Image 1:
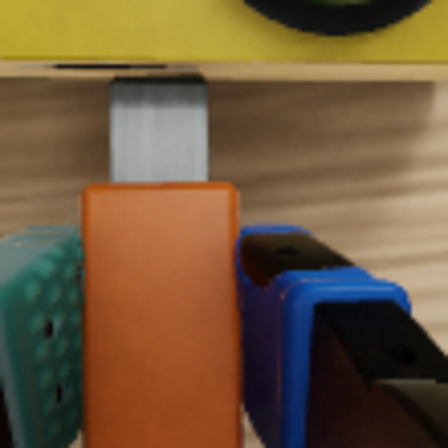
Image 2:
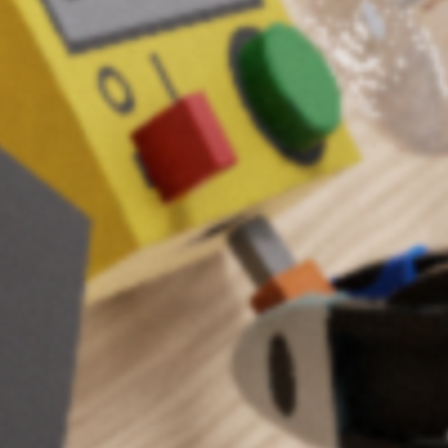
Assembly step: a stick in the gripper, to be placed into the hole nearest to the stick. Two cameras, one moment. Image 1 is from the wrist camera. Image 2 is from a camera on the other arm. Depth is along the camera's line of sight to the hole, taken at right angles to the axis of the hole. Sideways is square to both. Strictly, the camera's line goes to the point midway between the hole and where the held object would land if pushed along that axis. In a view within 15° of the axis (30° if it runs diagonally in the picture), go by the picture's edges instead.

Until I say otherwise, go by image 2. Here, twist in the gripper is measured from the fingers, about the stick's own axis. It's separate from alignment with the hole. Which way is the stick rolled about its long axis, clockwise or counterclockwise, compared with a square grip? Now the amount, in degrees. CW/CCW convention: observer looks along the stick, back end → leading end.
0°
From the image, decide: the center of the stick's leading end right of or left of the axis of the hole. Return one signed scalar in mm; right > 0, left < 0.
5.8
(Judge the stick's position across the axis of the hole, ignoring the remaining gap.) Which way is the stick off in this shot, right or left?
It's off to the right.
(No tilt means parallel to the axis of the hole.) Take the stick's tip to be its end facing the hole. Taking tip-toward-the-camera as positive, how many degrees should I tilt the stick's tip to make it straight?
4 degrees
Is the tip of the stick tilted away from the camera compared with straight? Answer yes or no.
yes
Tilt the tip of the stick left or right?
Right
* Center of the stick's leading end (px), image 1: (159, 77)
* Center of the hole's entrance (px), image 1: (107, 67)
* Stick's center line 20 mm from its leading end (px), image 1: (161, 230)
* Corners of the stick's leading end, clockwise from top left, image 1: (108, 73), (207, 71), (208, 81), (113, 82)
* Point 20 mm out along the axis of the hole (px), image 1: (108, 216)
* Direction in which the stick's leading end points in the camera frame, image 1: [-0.01, -1.00, 0.02]
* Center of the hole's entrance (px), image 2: (216, 230)
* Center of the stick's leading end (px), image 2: (242, 224)
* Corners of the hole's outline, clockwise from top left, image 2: (187, 244), (212, 228), (244, 216), (219, 232)
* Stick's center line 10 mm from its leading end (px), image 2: (268, 263)
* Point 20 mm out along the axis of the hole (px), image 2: (256, 316)
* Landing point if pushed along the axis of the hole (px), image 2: (239, 219)
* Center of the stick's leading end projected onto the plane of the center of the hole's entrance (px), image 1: (159, 66)
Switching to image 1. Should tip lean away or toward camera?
toward
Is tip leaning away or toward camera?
away
